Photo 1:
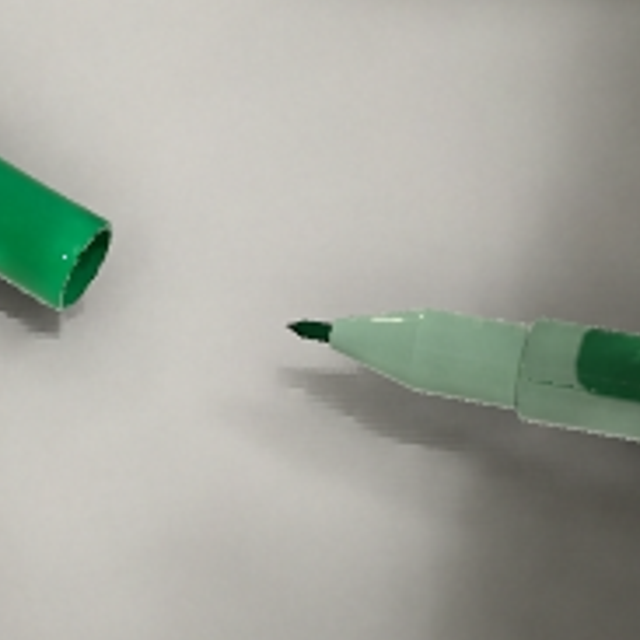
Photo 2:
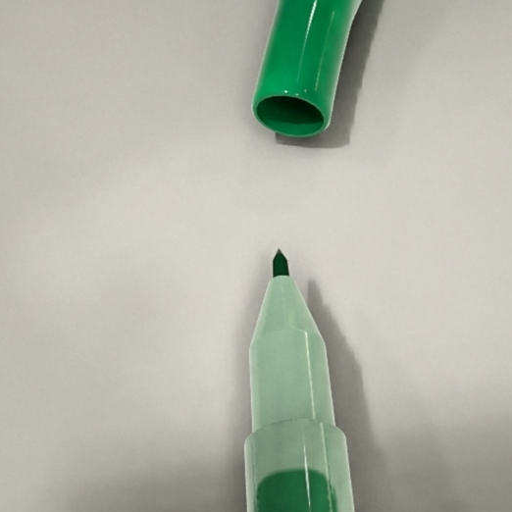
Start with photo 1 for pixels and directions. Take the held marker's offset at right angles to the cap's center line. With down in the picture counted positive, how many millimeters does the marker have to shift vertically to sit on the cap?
5 mm
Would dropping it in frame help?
Yes
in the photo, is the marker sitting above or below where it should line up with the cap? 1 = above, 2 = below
1
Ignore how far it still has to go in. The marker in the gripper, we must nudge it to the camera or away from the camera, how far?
Away from the camera, 2 mm.
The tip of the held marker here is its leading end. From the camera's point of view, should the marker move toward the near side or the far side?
Toward the far side.
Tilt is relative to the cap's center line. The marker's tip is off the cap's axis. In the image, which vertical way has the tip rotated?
Down
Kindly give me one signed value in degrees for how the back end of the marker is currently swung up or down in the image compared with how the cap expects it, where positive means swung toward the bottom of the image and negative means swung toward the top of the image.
-19.5°
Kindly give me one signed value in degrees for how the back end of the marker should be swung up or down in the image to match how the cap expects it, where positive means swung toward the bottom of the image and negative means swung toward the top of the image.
+19.5°
